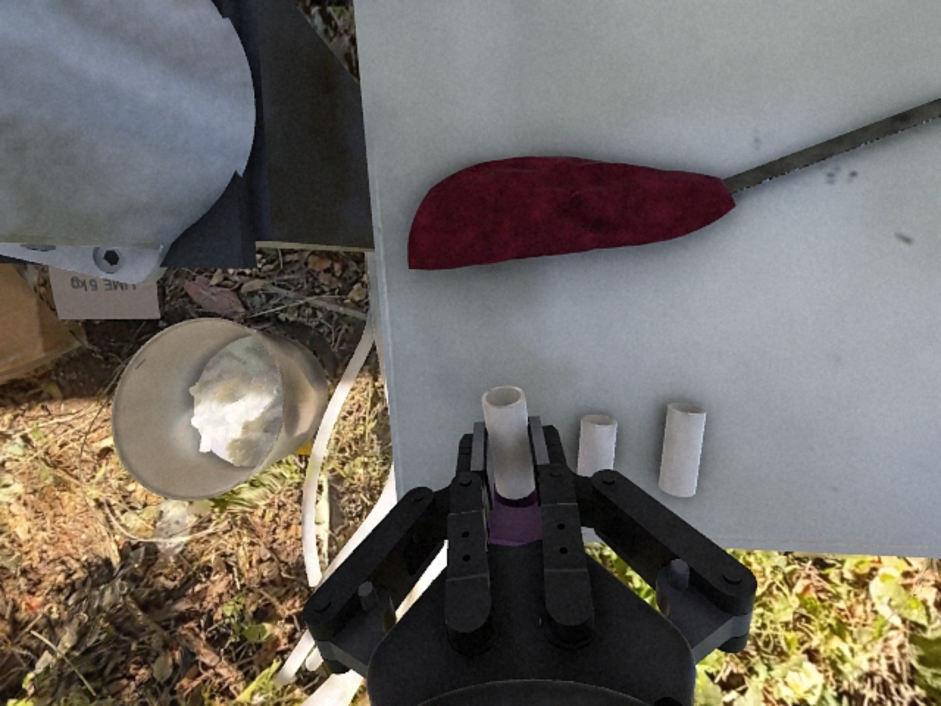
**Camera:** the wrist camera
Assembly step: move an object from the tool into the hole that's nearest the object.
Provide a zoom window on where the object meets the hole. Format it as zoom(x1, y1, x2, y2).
zoom(410, 360, 590, 540)
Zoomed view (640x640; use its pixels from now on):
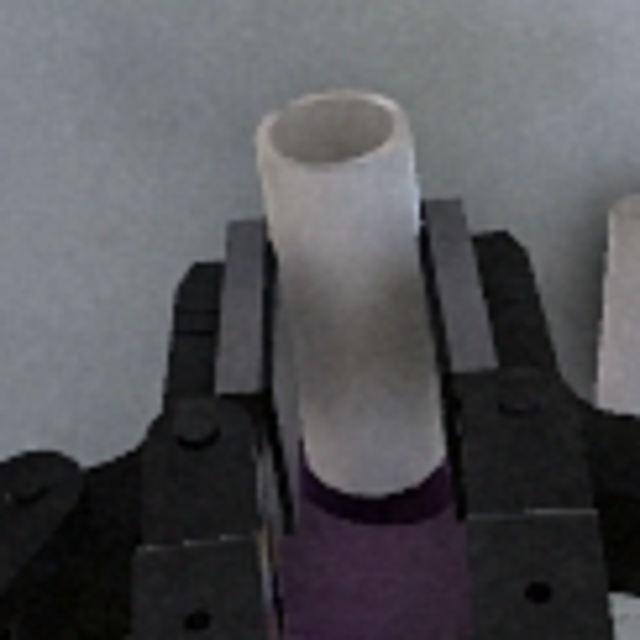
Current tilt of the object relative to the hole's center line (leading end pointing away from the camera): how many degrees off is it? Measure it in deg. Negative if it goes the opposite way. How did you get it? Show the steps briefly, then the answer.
If it were straight, the object would be seen about 62° from end-on
It's seen about 49° from end-on
Its rear end leans 62 - 49 = 13° toward the camera, so its leading end points away from the camera
Final answer: +13
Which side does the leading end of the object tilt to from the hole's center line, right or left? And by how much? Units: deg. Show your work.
Leading end at (375, 445)
50 mm back along its center line: (331, 129)
If it were straight, that would be at (394, 92)
The difference has a component of 59.7 px left
At about 7.92 px/mm, that's 59.7 / 7.92 = 7.5 mm
Its rear end leans asin(7.5 / 50) = 9° that way, so its leading end points right
Final answer: Right, 9°
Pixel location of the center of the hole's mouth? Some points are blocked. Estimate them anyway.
(375, 482)
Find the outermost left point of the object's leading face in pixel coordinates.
(305, 447)
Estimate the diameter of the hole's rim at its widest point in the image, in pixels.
163 px
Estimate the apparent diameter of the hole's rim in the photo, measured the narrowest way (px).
82 px
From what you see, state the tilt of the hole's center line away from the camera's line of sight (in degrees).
61°
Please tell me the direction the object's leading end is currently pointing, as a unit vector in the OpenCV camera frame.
[0.15, 0.90, 0.41]
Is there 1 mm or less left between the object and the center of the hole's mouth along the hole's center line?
No
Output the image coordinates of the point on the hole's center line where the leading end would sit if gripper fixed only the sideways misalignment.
(377, 439)
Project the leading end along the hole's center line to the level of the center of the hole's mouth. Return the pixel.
(373, 488)
